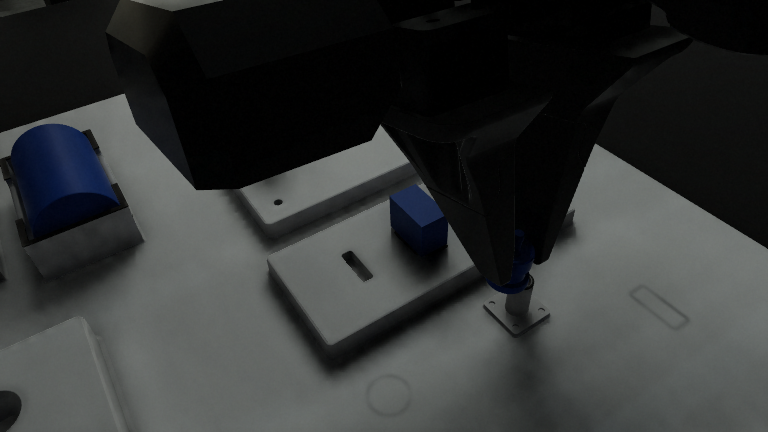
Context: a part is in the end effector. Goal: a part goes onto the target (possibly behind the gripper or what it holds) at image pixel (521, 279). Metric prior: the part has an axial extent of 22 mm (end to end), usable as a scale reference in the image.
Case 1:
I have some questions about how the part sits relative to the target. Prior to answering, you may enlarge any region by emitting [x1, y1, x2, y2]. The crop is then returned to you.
[450, 220, 560, 330]
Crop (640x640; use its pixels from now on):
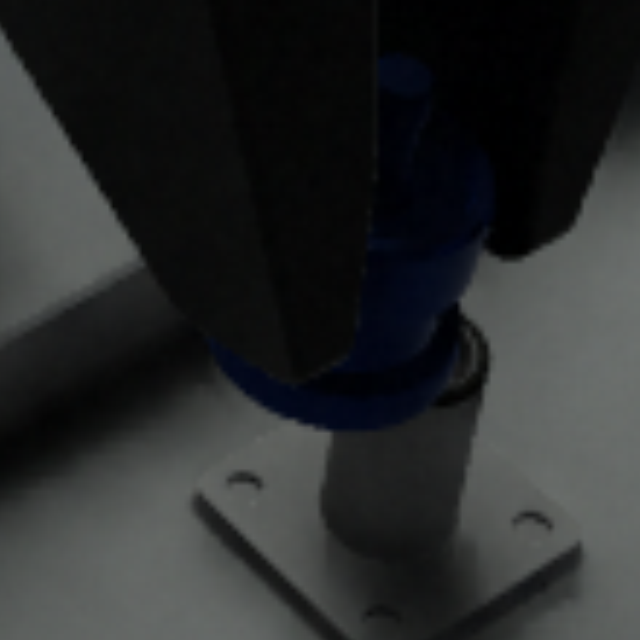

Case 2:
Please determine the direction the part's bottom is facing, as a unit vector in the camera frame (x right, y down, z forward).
[-0.04, 0.71, 0.70]

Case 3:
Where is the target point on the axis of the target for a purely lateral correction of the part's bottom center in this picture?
(424, 318)

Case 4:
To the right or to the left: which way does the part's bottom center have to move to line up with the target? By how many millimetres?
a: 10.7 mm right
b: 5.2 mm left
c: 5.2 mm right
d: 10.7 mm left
c

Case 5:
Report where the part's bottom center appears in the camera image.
(327, 337)

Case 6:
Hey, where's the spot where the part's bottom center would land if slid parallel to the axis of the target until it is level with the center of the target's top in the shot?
(322, 366)

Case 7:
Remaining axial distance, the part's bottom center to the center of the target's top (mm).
2.6 mm

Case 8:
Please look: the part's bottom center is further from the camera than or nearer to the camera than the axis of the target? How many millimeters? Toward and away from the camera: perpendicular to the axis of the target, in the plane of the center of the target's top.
Nearer, 2.9 mm

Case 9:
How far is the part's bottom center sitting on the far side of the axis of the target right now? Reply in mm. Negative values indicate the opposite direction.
-2.9

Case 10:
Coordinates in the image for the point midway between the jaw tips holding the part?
(375, 267)

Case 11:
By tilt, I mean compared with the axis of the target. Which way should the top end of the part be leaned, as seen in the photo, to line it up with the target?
Left

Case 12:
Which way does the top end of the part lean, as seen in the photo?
Right

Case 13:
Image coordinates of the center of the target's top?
(418, 347)
